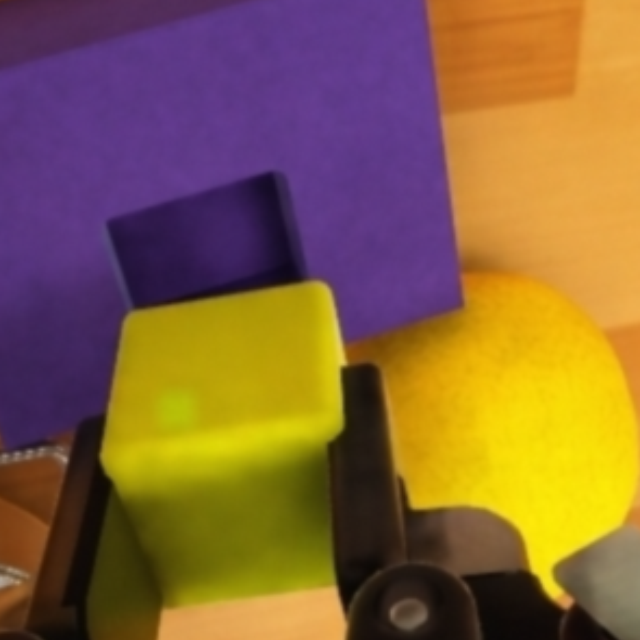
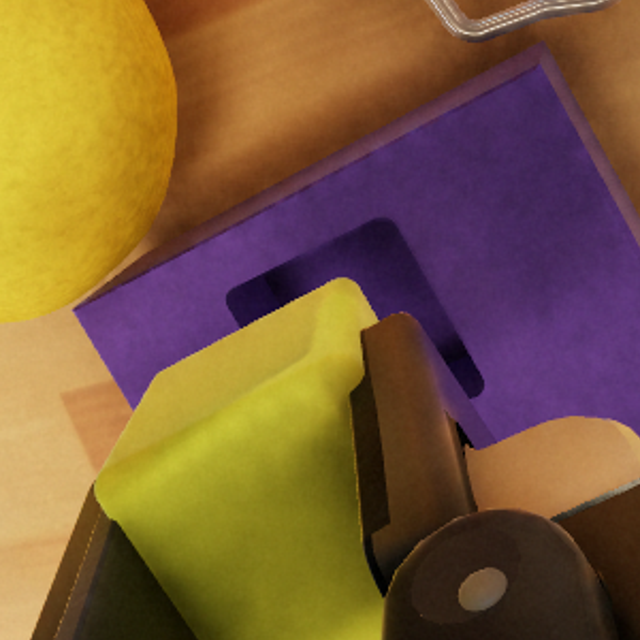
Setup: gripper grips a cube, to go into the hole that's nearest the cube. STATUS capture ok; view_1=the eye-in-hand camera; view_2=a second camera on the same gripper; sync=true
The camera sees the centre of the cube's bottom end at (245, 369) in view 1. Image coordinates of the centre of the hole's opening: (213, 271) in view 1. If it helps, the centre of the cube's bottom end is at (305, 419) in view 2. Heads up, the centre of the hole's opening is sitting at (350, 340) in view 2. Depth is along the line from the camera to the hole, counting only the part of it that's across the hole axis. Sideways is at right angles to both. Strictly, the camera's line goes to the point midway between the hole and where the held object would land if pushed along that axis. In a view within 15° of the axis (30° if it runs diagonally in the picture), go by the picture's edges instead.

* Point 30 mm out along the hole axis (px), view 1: (252, 389)
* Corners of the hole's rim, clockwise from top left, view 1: (97, 222), (284, 167), (317, 315), (146, 367)
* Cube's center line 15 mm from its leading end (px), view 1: (244, 443)
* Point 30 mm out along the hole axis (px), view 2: (296, 442)
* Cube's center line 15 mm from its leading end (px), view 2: (297, 478)
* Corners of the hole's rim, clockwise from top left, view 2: (220, 294), (388, 211), (490, 391), (315, 456)
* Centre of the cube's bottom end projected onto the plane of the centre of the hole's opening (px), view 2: (348, 338)
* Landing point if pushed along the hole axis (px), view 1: (213, 273)
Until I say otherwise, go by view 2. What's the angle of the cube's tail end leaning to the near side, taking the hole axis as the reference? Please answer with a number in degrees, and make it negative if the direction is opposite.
10
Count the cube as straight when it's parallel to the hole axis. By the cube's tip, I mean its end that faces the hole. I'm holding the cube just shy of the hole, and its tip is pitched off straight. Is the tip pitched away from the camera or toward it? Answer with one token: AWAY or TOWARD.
AWAY
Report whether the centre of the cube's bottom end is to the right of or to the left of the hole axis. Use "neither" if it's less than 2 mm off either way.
neither
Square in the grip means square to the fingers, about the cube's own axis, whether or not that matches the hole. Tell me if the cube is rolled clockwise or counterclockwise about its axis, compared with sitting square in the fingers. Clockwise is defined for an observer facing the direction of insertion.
Clockwise
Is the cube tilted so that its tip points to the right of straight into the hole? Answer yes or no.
no
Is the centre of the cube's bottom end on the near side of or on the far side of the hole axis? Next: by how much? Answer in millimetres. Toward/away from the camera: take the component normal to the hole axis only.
Near side, 0.3 mm
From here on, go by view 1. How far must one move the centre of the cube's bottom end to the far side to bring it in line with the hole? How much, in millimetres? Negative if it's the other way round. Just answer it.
-0.5
